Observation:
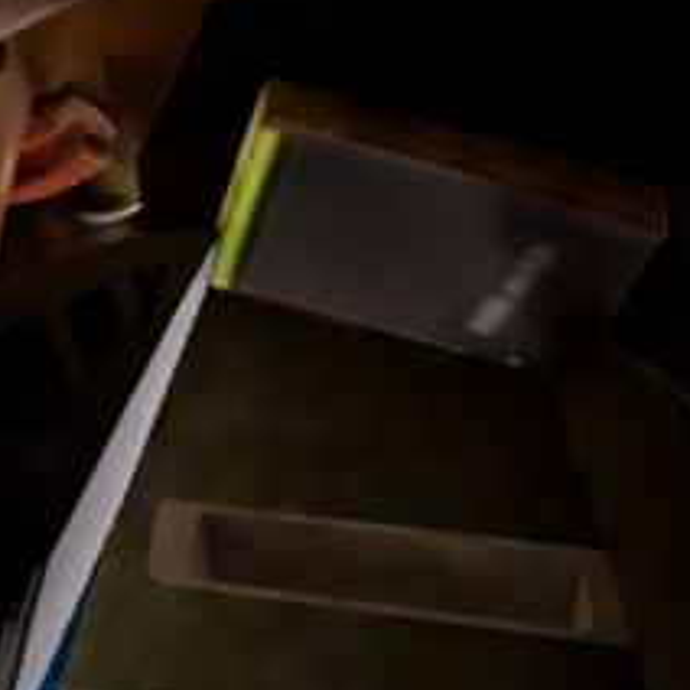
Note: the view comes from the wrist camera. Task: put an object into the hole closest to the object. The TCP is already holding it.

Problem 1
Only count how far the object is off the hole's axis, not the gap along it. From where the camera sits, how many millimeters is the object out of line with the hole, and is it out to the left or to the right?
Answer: 2 mm, to the right
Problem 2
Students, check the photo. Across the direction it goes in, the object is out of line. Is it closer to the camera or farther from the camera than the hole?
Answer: Farther
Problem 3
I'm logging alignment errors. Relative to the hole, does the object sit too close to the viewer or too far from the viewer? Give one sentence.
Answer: It sits too far from the viewer.
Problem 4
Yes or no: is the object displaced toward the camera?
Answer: No
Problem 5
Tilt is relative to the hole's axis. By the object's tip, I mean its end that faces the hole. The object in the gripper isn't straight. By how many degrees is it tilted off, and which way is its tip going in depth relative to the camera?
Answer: 4°, tip away from the camera
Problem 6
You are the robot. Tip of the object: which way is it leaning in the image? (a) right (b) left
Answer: b
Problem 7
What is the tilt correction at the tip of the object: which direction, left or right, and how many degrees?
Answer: Right, 15°
